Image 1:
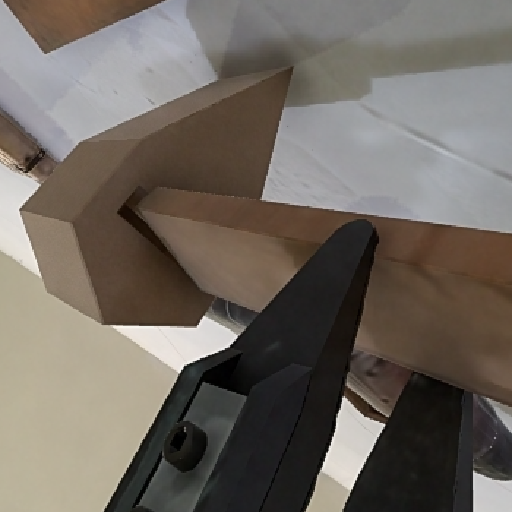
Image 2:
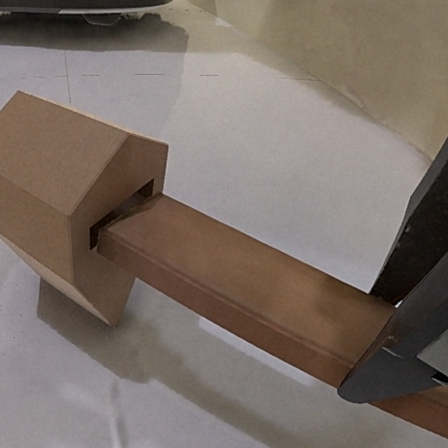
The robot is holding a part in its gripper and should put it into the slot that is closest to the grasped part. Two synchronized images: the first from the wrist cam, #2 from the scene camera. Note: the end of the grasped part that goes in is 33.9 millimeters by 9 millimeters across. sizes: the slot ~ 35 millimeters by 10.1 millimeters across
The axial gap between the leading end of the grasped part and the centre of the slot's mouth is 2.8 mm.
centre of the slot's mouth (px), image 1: (169, 235)
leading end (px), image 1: (178, 239)
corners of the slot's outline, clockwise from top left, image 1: (139, 184), (217, 255), (198, 283), (116, 212)
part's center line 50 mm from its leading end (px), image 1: (286, 267)
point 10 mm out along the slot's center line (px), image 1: (186, 239)
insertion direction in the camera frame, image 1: [-0.61, 0.06, 0.79]
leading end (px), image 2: (128, 218)
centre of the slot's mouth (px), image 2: (124, 211)
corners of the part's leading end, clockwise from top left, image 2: (95, 226), (158, 190), (153, 211), (92, 250)
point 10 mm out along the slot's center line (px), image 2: (148, 224)
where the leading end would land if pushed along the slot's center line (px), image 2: (121, 214)
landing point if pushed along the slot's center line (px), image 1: (173, 238)

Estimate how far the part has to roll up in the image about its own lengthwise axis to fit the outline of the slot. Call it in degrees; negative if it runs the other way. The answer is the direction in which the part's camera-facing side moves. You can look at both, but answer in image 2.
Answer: -9

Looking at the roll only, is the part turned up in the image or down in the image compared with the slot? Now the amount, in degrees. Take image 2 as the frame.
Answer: up, 9 degrees

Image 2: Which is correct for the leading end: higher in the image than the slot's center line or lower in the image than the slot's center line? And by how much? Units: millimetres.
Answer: lower, 1.3 mm

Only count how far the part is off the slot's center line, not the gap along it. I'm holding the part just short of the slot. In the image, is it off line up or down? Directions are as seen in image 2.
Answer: down

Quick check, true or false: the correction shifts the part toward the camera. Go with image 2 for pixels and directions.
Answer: False

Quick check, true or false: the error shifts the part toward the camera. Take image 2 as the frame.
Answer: True

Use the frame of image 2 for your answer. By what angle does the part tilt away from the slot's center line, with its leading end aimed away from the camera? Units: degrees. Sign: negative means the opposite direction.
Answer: 1

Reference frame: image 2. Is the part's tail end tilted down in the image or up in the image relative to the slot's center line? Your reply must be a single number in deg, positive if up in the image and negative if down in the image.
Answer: -1

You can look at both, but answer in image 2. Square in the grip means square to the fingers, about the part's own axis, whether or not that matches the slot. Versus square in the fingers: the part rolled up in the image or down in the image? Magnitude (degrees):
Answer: up, 9 degrees

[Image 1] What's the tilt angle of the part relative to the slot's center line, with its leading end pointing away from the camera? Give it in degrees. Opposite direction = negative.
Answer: -1

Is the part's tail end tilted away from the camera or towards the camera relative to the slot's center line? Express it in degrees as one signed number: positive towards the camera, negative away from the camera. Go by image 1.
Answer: -1
